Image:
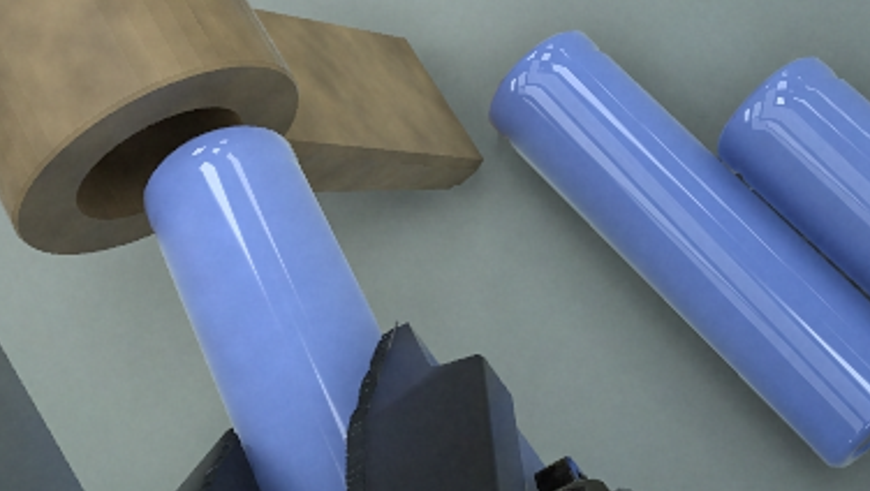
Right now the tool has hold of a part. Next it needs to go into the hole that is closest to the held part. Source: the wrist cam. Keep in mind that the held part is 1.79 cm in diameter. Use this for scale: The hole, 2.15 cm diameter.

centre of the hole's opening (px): (160, 164)
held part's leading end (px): (216, 175)
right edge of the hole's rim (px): (242, 119)
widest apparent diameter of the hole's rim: 186 px
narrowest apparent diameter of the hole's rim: 77 px
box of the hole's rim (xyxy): [76, 106, 243, 219]
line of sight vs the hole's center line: 66°
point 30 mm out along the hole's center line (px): (282, 386)
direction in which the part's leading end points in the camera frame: [-0.31, -0.72, 0.62]
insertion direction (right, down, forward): [-0.44, -0.79, 0.43]
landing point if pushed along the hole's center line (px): (193, 135)
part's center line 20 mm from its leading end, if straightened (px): (300, 323)
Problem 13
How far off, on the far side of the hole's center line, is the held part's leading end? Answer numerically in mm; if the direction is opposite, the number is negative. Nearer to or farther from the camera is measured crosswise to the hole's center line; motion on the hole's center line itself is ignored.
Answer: -2.7
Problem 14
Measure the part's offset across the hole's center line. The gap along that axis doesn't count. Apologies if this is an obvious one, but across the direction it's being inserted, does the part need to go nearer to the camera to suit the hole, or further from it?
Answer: further
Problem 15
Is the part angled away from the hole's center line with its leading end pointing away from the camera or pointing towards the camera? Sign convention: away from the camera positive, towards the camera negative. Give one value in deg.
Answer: 14
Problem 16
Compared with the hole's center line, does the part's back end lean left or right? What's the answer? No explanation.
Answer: left
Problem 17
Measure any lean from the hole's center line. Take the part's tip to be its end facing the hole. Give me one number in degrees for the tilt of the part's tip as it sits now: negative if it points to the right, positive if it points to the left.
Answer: -4°
